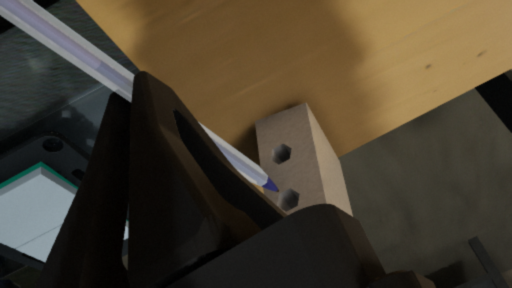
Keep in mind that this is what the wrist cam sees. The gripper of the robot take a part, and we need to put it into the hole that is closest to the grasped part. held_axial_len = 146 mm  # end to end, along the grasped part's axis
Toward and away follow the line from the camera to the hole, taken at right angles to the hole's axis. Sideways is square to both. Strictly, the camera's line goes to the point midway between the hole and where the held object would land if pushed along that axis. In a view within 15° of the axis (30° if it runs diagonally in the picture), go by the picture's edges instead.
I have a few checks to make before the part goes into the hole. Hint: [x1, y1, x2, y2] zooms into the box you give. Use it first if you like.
[240, 170, 350, 280]
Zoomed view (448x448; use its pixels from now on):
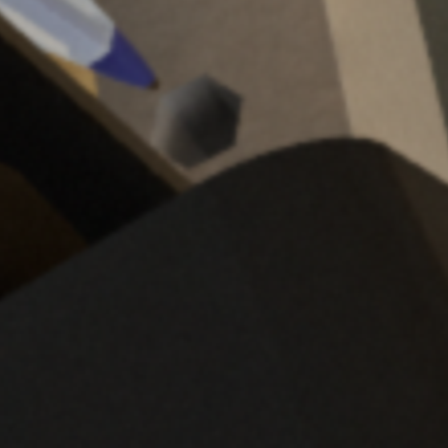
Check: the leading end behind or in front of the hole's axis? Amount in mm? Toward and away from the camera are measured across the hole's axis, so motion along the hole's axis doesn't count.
in front, 4.0 mm
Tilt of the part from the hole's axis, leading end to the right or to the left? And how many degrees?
right, 10°
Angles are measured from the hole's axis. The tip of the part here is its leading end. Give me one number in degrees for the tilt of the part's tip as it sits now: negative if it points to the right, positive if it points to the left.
-10°
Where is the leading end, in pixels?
(156, 86)
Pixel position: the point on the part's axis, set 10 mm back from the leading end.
(106, 50)
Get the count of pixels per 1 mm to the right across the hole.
9.2
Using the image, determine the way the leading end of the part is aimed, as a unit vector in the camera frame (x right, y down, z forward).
[0.53, 0.41, 0.74]
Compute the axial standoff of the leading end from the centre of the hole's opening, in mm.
15.2 mm
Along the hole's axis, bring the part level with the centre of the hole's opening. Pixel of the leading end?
(208, 150)
